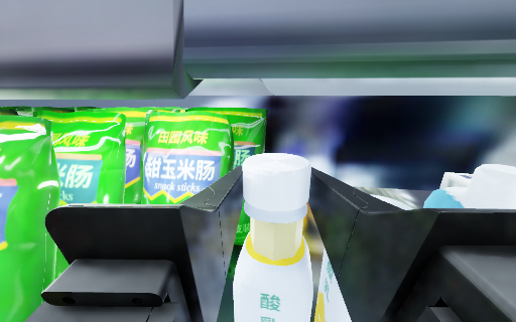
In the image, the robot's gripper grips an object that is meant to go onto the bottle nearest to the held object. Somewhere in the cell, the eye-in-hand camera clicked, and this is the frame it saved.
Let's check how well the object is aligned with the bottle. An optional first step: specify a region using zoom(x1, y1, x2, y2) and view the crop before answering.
zoom(200, 130, 320, 250)
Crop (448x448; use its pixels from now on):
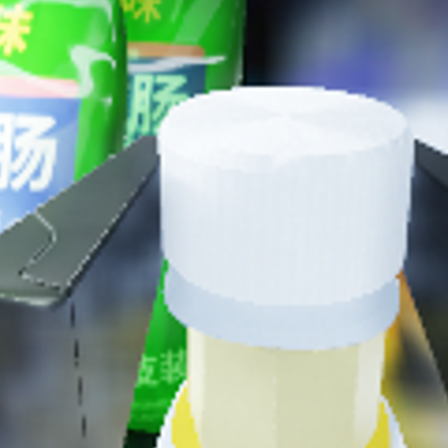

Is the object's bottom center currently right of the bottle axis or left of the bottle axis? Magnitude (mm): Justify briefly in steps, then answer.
Bottom at [280, 277], bottle at [285, 294]
Gap along the axis ≈ 2.7 mm
Pushed straight on, it lands at [280, 293]
Its miss has a component of 5.6 px left
Scale that way ≈ 6.36 px/mm
Offset = 5.6 / 6.36 = 0.9 mm
Answer: Left, 0.9 mm

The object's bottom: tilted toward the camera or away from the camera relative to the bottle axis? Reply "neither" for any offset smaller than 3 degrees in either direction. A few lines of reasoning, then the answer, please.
If it were straight, the object would be seen about 60° from end-on
It's seen about 60° from end-on
Its back end leans 60 - 60 = 0°
Answer: neither
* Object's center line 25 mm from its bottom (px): [284, 124]
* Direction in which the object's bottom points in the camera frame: [0.00, 0.96, 0.28]
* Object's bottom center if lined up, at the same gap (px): [286, 278]
